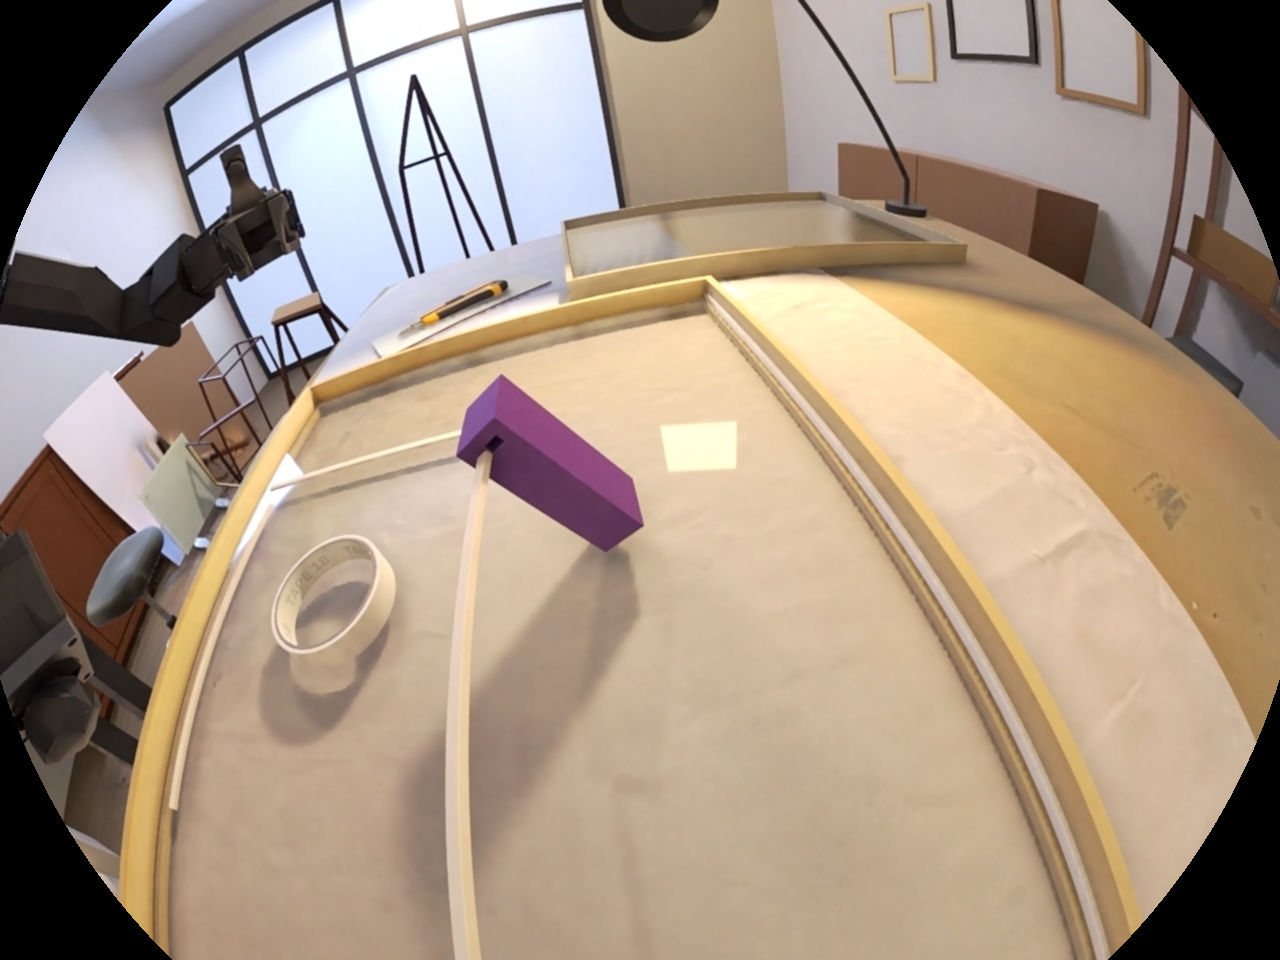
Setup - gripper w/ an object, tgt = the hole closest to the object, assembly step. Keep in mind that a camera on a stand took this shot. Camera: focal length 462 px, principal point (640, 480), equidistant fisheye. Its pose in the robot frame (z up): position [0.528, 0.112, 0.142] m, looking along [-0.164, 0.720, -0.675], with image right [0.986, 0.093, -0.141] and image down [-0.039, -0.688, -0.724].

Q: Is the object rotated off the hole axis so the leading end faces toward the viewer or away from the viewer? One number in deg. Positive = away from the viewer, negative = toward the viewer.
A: 0
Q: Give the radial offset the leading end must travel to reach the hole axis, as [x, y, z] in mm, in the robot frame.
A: [5.1, 1.4, 3.8]
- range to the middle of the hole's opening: 18.2 cm
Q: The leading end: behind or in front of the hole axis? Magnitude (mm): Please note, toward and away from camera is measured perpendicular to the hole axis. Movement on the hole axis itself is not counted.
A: behind, 5.7 mm
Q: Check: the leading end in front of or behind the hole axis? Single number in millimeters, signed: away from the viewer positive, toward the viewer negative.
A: +5.7
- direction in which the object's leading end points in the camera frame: [-0.16, -0.66, 0.74]
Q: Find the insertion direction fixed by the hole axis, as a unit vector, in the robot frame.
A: [-0.26, 0.96, 0.00]
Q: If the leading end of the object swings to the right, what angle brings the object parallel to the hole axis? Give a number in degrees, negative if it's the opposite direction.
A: -1
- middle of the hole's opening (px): (494, 443)
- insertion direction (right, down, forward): [-0.17, -0.65, 0.74]
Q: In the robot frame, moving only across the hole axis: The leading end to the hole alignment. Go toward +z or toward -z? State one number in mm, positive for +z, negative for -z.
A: +3.8
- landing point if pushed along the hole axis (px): (485, 454)
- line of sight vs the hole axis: 37 degrees
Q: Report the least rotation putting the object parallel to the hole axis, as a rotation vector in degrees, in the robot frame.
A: [0, 0, 1]
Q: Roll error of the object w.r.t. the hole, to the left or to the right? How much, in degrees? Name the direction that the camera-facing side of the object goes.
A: right, 1 degree
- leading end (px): (484, 456)
